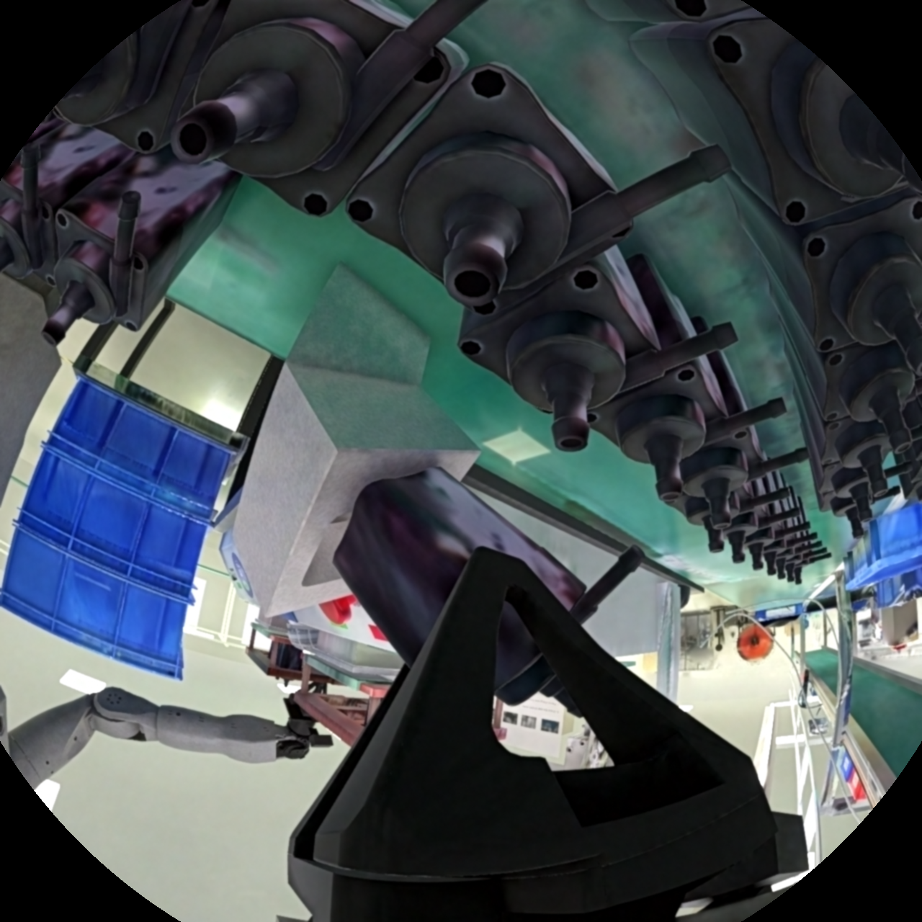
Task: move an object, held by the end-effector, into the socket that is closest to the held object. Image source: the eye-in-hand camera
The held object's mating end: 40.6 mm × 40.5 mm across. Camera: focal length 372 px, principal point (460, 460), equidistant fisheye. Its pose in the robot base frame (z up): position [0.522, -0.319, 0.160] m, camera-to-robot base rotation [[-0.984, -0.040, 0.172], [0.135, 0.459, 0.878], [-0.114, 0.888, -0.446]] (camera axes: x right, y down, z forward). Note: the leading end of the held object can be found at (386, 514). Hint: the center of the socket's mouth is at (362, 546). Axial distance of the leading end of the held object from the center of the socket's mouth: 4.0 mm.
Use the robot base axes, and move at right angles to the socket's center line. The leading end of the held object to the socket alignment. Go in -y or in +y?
+y

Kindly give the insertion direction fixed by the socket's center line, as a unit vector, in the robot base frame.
[0.69, 0.00, -0.72]

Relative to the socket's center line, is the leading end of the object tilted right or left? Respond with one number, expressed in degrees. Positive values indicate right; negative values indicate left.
-7

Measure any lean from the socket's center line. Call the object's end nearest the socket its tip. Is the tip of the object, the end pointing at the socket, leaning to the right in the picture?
No

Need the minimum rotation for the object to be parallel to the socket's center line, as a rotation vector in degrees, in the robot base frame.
[2, 7, 2]
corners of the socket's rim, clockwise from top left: (334, 514), (429, 501), (382, 567), (298, 589)

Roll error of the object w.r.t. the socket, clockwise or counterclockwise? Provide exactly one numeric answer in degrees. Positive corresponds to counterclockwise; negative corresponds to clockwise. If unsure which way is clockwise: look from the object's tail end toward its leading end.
3

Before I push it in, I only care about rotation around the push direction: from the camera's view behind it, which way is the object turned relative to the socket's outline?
Counterclockwise

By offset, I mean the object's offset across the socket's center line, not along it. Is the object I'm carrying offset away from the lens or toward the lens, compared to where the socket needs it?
It's offset toward the lens.

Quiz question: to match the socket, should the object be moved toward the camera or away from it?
Away from it

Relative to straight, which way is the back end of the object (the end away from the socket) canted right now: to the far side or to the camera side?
Far side

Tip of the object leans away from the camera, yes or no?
No
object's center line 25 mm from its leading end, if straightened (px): (429, 573)
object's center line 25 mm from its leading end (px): (437, 568)
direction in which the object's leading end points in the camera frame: [-0.69, -0.62, 0.38]
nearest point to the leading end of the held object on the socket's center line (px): (368, 554)

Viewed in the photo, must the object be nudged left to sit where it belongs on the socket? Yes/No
Yes
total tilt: 7°
